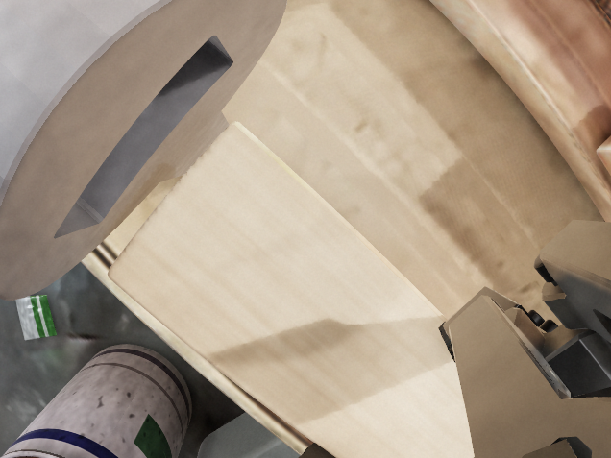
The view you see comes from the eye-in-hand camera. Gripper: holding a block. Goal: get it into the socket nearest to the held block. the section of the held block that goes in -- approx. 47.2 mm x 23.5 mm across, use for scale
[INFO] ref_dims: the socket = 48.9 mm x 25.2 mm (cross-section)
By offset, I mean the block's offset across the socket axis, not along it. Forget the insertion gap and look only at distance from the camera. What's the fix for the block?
Move it toward the camera.

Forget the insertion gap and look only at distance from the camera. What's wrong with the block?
Too far from the camera.

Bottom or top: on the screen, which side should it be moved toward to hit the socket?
top
